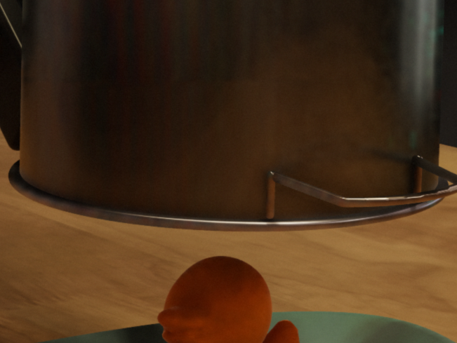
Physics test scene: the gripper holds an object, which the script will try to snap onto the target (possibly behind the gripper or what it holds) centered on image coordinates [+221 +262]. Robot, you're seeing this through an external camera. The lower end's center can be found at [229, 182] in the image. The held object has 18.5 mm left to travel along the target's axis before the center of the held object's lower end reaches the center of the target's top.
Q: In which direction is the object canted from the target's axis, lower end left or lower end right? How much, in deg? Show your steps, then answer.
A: Lower end at [229, 182]
30 mm back along its center line: [233, 47]
If it were straight, that would be at [231, 46]
The difference has a component of 1.4 px right
At about 4.62 px/mm, that's 1.4 / 4.62 = 0.3 mm
Its tail end leans asin(0.3 / 30) = 1° that way, so its lower end points left
Final answer: 1 degree left
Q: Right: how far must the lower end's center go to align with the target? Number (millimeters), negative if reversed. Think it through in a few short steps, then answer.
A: Lower end at [229, 182], target at [221, 262]
Gap along the axis ≈ 18.5 mm
Pushed straight on, it lands at [228, 264]
Its miss has a component of 7.0 px right
Scale that way ≈ 4.53 px/mm
Offset = 7.0 / 4.53 = 1.5 mm
Final answer: -1.5
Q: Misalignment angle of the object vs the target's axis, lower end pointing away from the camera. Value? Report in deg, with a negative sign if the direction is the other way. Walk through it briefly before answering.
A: If it were straight, the object would be seen about 79° from end-on
It's seen about 78° from end-on
Its tail end leans 79 - 78 = 1° closer to the camera, so its lower end points farther from the camera
Final answer: 1
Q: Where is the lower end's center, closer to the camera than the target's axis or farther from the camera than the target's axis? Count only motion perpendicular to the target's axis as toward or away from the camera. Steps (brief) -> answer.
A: Lower end at [229, 182], target at [221, 262]
Gap along the axis ≈ 18.5 mm
Pushed straight on, it lands at [228, 264]
Its miss has a component of 2.0 px closer to the camera
Scale that way ≈ 1.07 px/mm
Offset = 2.0 / 1.07 = 1.9 mm
Final answer: Closer
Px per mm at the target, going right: 4.5
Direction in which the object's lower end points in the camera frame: [-0.04, 0.98, 0.17]
